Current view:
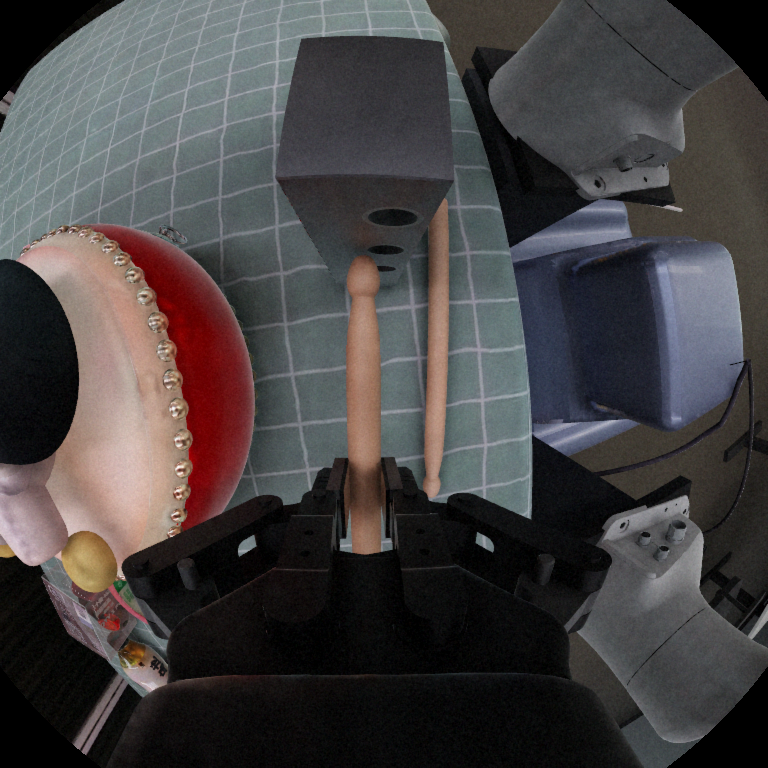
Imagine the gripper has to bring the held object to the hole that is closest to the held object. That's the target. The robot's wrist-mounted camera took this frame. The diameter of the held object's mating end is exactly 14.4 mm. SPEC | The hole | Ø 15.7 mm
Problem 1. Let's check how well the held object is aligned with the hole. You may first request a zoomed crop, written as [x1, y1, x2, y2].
[260, 190, 430, 360]
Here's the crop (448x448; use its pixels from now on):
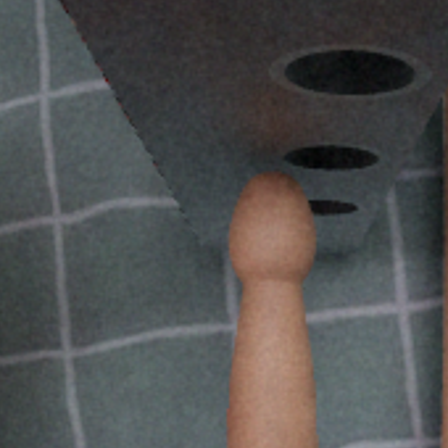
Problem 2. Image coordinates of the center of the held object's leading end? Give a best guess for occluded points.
(273, 173)
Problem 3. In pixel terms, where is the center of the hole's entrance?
(331, 158)
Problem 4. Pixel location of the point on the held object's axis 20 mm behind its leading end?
(272, 292)
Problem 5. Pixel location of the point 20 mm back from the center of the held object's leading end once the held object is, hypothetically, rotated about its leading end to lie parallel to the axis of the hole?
(269, 291)
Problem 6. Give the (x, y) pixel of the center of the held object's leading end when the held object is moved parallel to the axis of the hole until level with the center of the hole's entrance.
(273, 156)
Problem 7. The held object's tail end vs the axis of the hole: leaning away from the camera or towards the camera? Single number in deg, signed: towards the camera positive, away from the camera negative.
-0.6
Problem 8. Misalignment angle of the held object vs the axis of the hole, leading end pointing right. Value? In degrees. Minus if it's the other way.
-1.0
